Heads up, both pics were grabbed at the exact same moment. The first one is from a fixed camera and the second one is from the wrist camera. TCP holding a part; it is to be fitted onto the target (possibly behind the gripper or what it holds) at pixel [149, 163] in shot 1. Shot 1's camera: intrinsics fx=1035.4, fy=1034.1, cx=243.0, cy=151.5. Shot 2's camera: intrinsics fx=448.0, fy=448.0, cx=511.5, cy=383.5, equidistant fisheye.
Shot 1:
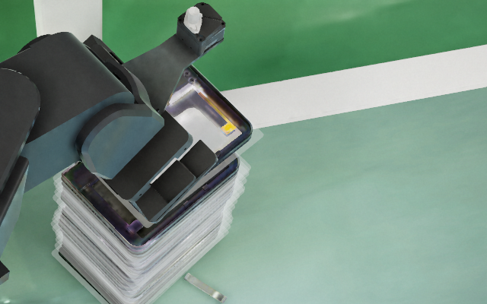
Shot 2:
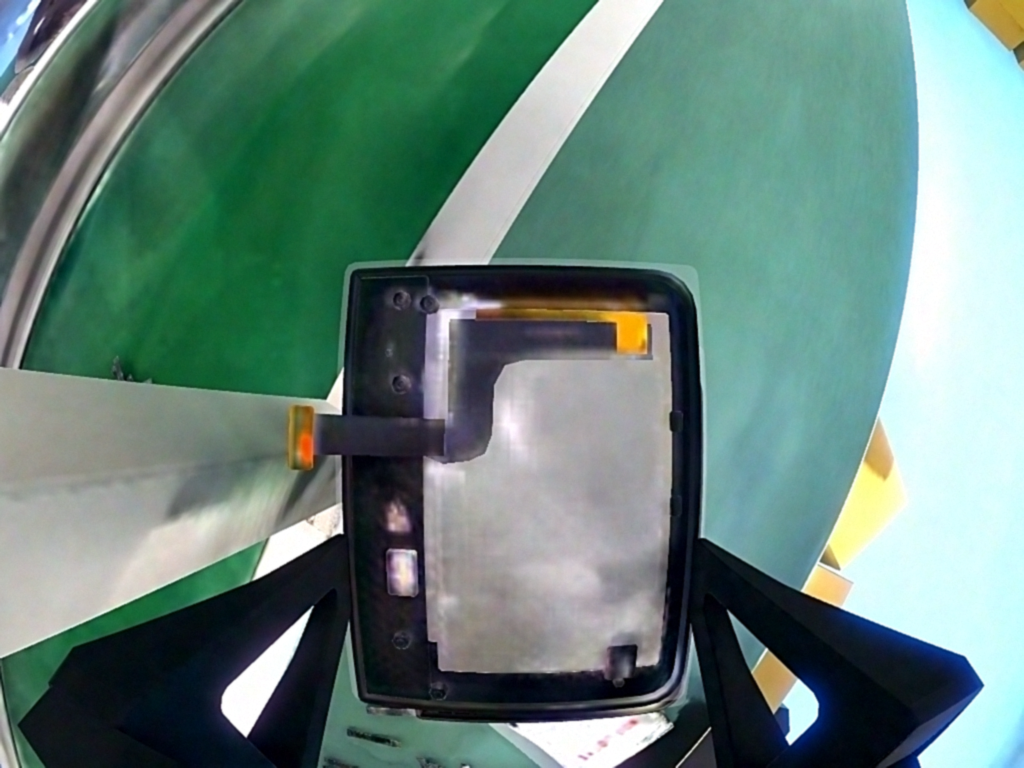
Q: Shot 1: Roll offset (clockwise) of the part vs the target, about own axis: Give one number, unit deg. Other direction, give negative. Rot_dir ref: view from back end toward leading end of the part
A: 0.7
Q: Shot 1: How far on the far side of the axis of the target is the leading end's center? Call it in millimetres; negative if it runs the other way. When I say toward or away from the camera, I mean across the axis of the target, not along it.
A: 18
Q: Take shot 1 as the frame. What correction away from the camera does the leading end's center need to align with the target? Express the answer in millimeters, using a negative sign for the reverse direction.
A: -18
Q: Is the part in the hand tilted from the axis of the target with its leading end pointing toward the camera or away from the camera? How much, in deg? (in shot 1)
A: toward, 0.1°
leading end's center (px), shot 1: [165, 138]
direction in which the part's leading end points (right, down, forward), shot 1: [-0.15, 0.47, 0.87]
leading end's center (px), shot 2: [521, 503]
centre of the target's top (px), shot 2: [536, 563]
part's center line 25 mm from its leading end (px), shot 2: [524, 524]
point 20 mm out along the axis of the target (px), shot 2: [539, 587]
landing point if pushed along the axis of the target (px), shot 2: [521, 495]
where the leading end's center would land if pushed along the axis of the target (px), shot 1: [164, 145]
